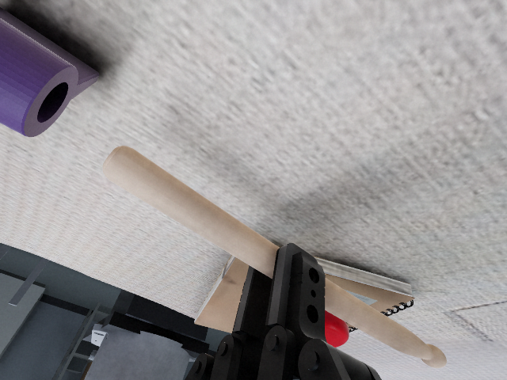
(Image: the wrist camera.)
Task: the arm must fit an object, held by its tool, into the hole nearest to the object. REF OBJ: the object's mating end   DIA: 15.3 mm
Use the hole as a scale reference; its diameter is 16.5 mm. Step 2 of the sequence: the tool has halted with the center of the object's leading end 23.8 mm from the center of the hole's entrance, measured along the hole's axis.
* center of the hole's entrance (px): (53, 102)
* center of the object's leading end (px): (109, 156)
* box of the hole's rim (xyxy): [37, 82, 68, 122]
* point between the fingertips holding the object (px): (282, 272)
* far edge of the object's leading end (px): (111, 157)
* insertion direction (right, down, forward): [-0.78, -0.50, -0.37]
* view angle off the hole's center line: 73°
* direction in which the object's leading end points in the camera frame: [-0.76, -0.55, -0.35]
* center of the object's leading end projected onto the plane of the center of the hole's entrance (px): (42, 118)
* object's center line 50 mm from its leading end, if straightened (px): (219, 217)
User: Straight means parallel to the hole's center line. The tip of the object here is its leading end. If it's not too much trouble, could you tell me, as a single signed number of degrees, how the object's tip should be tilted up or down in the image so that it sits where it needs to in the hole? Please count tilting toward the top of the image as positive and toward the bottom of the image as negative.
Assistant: -3°
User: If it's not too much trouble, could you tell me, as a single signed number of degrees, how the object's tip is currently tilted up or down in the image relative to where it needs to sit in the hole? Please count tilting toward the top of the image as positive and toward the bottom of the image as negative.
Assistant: +3°
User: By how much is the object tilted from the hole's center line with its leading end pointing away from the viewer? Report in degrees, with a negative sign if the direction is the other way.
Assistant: 1
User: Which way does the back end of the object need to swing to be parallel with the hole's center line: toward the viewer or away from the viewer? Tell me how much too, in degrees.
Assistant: away, 1°
